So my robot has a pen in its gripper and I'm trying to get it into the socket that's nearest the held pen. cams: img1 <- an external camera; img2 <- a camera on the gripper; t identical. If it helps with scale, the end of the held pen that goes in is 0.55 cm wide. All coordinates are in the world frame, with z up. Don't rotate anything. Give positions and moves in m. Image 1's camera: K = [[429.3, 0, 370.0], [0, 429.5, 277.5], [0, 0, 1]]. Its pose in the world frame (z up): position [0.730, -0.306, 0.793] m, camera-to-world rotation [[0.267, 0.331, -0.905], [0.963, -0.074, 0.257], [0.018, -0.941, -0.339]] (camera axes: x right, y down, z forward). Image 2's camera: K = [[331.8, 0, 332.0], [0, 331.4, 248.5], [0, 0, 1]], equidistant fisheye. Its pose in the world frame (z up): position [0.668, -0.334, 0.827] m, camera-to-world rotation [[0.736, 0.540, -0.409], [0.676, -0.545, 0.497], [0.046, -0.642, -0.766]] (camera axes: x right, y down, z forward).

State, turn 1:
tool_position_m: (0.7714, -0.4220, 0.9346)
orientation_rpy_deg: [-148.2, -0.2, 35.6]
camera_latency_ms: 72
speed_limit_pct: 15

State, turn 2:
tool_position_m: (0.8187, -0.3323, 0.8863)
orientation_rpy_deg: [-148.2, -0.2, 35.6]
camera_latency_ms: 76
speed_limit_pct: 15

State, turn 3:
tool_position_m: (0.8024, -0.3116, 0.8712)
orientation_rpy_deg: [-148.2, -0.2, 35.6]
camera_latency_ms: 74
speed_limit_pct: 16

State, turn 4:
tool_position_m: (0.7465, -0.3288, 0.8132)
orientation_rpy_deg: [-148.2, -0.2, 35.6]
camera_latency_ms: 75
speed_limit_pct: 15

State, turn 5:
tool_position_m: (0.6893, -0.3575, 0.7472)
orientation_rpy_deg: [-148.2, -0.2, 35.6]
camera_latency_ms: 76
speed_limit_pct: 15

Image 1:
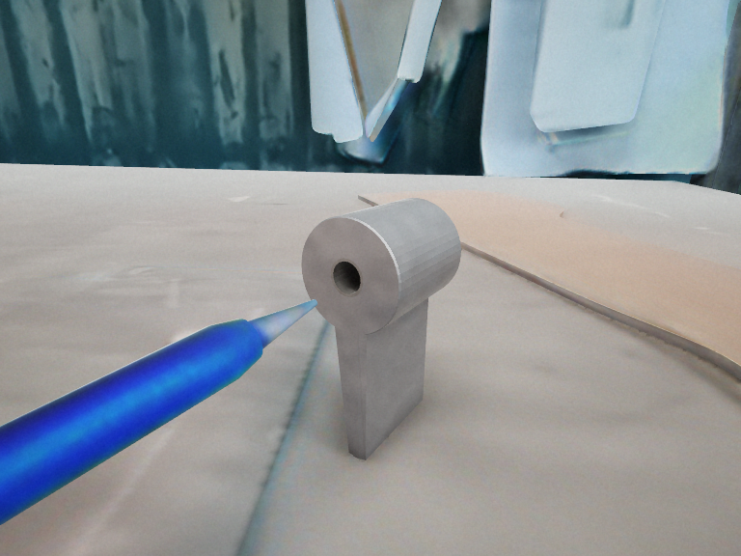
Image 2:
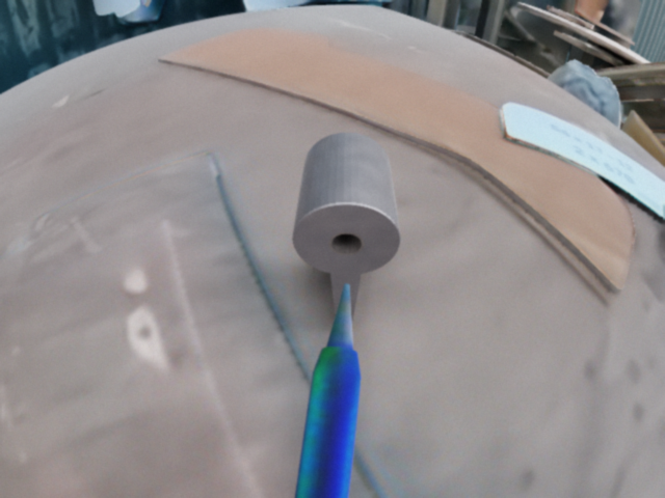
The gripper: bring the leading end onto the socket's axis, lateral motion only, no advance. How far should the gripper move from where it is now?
(-0.0003, -0.0002, 0.0023)

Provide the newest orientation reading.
[-148.2, -0.2, 35.6]
